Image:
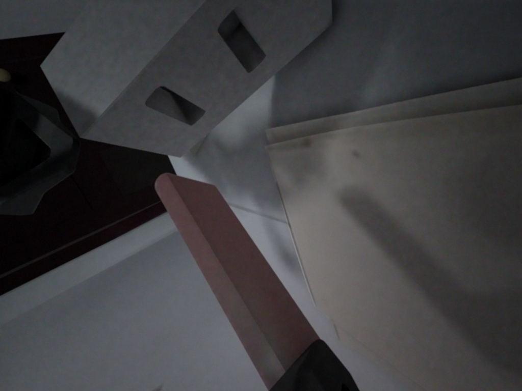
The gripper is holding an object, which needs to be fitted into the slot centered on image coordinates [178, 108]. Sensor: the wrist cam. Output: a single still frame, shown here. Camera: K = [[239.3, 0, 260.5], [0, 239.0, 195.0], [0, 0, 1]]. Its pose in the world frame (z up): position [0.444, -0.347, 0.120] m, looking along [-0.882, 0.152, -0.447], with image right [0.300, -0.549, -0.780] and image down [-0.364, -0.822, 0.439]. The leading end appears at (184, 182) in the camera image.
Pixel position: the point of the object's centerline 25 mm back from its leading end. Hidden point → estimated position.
(217, 232)
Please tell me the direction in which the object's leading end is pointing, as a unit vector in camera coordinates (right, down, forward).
[-0.58, -0.75, 0.33]
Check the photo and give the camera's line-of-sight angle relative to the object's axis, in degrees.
58
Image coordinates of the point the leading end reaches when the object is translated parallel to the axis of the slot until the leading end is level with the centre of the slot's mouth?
(144, 116)
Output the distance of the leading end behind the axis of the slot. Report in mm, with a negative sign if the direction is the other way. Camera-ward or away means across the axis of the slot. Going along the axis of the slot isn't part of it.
-5.8
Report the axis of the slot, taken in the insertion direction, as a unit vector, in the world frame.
[0.00, 1.00, 0.00]
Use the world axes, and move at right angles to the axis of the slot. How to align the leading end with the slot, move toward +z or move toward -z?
-z
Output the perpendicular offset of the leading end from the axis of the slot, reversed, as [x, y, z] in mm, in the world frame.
[-1.1, 0.0, -15.5]
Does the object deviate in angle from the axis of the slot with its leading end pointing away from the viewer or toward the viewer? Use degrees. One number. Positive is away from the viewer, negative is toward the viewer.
11
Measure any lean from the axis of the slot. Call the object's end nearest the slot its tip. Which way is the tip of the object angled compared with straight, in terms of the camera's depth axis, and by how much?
Away from the camera, 11°
